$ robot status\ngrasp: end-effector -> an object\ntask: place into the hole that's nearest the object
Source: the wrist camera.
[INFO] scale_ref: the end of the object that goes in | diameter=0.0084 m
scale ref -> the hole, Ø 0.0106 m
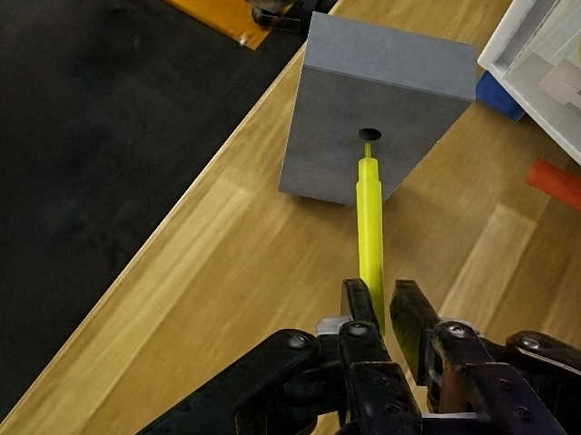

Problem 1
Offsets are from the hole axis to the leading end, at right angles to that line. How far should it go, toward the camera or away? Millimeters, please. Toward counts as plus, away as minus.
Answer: +4 mm

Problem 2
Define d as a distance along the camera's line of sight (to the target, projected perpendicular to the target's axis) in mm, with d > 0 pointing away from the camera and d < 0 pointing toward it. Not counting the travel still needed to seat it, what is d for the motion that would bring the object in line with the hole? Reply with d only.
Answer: -4

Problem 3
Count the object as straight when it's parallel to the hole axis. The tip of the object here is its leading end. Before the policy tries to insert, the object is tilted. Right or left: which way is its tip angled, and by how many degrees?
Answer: Left, 8 degrees
